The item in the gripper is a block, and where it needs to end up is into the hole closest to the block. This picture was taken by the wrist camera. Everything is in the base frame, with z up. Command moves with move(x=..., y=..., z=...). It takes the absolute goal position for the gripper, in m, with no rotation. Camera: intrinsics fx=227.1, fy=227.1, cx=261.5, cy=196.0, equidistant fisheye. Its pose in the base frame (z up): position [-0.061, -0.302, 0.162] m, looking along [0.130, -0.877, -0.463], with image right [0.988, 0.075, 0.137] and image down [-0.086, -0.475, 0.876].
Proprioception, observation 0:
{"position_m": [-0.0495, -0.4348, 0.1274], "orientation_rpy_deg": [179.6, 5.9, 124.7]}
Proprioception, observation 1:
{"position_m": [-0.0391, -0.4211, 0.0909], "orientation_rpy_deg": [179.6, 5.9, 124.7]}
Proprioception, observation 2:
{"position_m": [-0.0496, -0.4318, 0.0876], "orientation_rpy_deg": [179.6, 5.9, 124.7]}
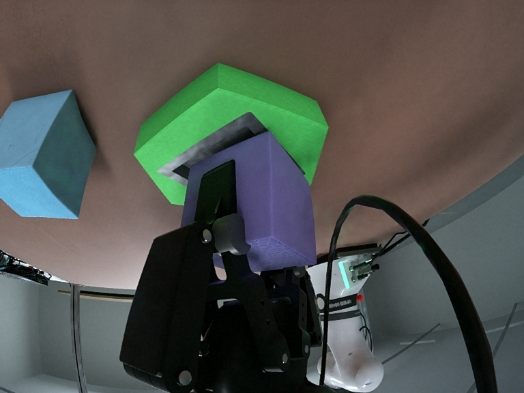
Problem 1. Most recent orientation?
[179.6, 5.9, 124.7]
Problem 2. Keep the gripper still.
move(x=-0.0496, y=-0.4318, z=0.0876)
